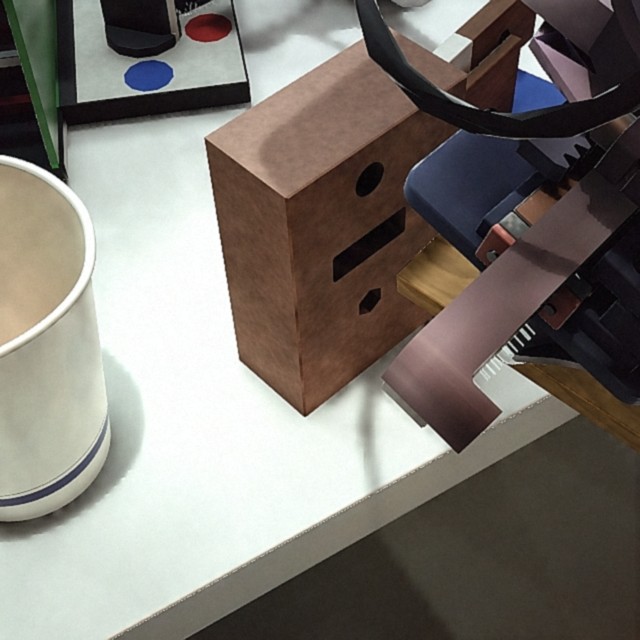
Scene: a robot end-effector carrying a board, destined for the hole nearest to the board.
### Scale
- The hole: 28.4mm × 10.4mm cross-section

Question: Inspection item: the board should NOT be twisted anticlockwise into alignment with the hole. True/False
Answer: True
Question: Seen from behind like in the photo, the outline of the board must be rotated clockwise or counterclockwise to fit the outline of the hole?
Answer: clockwise
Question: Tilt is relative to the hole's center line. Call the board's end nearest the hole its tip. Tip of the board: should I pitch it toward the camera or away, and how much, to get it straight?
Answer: Away, 2.4°
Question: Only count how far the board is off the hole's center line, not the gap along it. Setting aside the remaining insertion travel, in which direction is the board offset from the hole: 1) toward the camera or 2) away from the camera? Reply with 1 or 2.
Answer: 2
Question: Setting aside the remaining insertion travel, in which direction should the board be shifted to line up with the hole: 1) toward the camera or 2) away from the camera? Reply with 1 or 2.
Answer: 1
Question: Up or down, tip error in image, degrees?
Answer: Down 2.9°
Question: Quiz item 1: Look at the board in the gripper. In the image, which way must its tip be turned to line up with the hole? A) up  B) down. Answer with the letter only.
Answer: A
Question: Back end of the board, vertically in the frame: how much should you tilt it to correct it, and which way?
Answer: 2.9°, down
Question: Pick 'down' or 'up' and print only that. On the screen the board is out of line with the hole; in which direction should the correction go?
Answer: down
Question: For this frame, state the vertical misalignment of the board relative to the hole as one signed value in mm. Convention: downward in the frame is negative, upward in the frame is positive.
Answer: +7.1 mm
